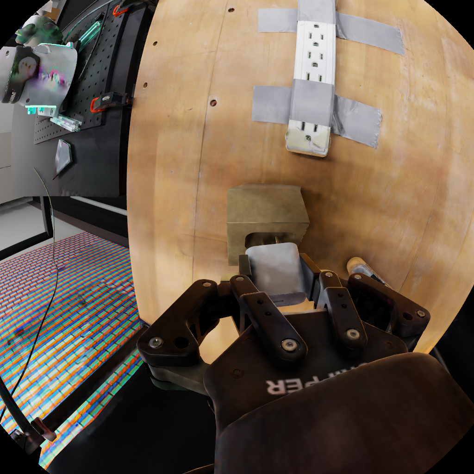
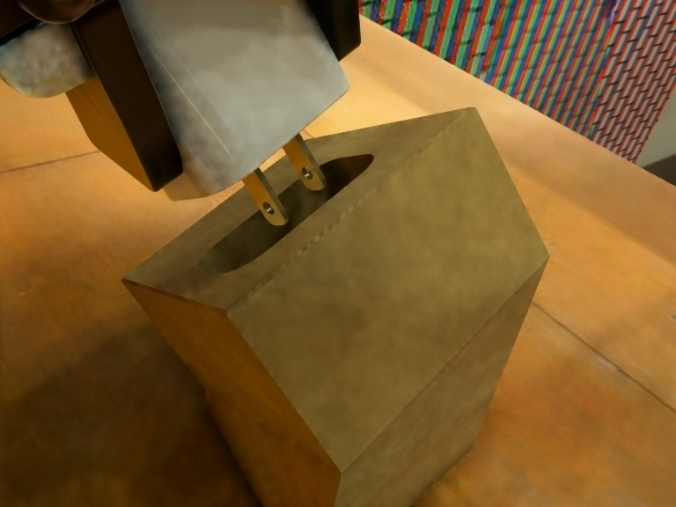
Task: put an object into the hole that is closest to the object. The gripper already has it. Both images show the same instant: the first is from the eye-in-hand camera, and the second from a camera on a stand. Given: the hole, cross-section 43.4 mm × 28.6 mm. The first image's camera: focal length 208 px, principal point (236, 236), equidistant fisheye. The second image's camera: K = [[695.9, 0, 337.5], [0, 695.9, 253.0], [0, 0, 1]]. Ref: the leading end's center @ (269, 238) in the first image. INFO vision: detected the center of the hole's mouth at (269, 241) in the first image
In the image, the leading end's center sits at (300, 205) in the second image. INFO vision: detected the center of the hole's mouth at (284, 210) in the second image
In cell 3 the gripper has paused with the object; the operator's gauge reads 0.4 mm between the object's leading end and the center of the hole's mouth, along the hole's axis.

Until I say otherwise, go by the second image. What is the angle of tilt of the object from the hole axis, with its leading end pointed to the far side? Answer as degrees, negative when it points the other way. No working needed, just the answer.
+3.4
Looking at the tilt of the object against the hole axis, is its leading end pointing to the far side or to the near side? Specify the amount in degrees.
Far side, 3.4°
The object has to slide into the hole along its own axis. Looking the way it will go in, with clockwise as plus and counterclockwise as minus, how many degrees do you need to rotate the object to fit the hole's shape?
+9.0°
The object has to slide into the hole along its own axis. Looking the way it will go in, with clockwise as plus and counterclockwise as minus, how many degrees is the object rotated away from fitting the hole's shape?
-9.0°
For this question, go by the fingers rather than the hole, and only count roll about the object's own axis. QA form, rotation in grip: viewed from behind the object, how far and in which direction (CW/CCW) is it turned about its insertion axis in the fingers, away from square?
8.9° CCW
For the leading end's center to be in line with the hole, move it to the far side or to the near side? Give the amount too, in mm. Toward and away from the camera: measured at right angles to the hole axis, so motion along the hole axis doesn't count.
Far side, 5.3 mm
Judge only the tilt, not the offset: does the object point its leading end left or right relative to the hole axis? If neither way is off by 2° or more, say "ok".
ok
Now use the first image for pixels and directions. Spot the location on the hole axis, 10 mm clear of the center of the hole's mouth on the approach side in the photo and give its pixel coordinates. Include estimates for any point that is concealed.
(270, 251)
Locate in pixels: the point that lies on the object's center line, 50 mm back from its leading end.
(276, 291)
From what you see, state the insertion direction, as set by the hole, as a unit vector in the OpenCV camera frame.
[-0.02, -0.82, 0.57]
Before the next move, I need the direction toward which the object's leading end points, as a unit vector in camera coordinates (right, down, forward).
[-0.02, -0.78, 0.62]
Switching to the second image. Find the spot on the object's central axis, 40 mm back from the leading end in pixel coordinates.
(196, 33)
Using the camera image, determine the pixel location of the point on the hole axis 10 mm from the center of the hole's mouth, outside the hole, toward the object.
(260, 172)
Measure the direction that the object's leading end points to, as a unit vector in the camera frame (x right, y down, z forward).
[0.47, 0.79, 0.40]
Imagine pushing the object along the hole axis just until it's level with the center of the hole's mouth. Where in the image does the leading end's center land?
(301, 207)
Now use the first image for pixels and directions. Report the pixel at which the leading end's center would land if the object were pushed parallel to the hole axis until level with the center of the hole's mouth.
(269, 237)
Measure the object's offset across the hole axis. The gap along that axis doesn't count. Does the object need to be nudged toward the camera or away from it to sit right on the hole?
Away from it
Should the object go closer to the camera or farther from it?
Farther
